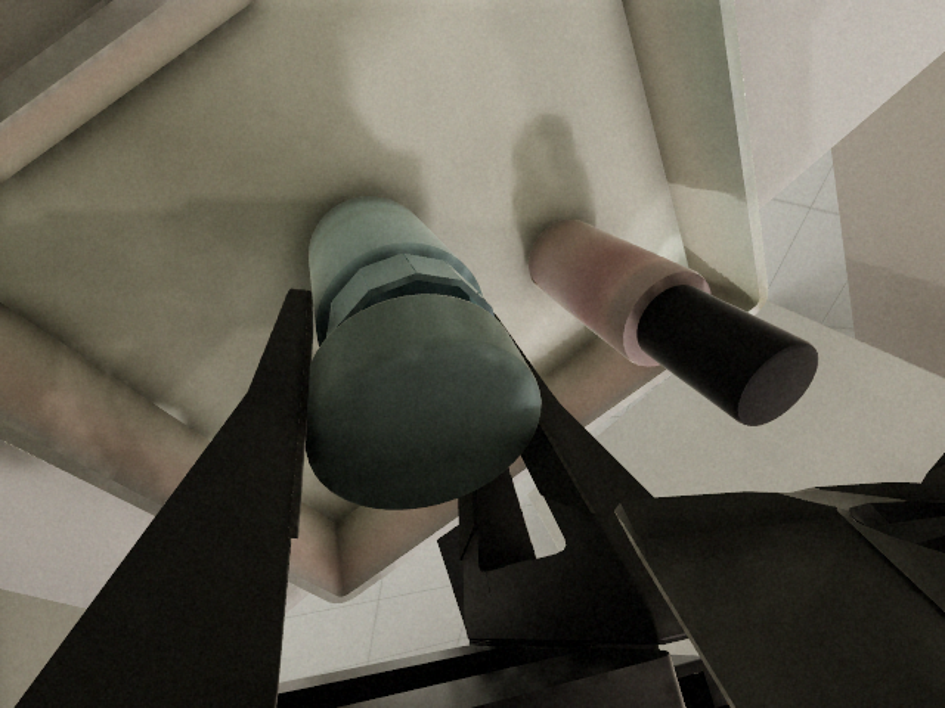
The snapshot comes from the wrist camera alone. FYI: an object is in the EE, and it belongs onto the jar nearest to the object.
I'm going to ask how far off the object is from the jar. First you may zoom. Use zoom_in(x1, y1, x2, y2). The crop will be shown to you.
zoom_in(210, 180, 540, 510)
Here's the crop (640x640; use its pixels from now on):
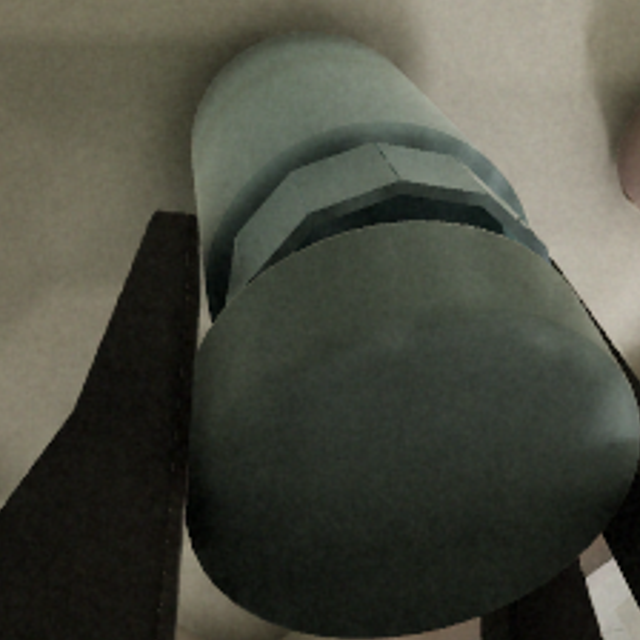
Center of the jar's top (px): (407, 341)
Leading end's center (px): (398, 390)
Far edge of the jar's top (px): (459, 456)
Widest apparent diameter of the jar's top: 335 px
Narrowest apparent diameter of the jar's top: 281 px
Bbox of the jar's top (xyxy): [234, 182, 561, 474]
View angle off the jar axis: 32°
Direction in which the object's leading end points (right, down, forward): [-0.29, -0.60, 0.75]
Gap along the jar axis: 4.8 mm
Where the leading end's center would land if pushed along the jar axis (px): (388, 367)

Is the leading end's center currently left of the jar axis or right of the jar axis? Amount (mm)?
3.0 mm left

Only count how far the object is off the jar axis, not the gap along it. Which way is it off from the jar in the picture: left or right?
Left

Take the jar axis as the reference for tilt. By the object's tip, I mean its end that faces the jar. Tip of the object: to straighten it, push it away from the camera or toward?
Away

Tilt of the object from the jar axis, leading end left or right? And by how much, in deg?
5° right

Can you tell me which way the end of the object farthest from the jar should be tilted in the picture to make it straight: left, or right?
Right

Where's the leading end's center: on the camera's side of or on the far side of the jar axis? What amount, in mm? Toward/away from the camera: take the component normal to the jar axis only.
2.1 mm to the far side

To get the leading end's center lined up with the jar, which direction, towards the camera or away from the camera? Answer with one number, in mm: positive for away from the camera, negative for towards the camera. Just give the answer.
-2.1
